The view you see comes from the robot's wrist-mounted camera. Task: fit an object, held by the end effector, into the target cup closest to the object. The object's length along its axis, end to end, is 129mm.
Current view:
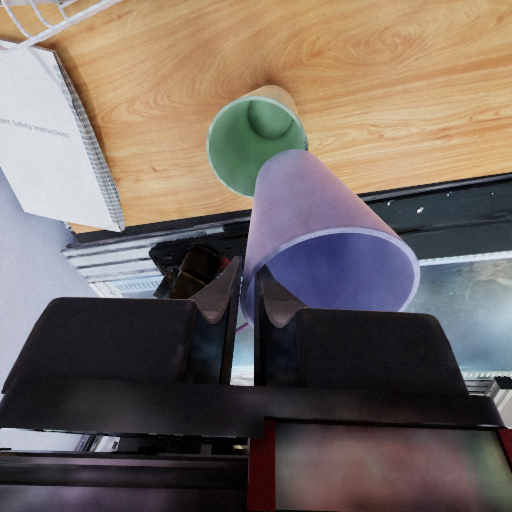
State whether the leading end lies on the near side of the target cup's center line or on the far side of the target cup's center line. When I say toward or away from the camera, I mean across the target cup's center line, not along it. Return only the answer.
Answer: Far side
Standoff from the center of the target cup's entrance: 13 mm
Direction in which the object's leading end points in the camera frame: [-0.04, -0.65, 0.76]

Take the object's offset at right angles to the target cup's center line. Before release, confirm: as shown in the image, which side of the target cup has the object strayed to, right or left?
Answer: Right

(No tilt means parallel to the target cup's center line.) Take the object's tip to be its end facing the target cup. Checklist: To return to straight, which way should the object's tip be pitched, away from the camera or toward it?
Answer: The tip should be pitched 3° toward the camera.

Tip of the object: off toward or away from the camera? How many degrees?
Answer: Away, 3°

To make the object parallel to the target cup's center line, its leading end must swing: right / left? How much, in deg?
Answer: 10° right

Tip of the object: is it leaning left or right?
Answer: Left.
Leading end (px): (291, 184)
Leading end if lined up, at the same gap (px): (254, 159)
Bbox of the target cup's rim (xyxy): [209, 100, 304, 196]
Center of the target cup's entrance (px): (256, 154)
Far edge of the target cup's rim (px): (249, 196)
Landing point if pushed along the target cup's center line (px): (291, 177)
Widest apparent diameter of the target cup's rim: 98 px
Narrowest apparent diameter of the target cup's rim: 93 px
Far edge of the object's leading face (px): (283, 214)
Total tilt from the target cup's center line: 10°
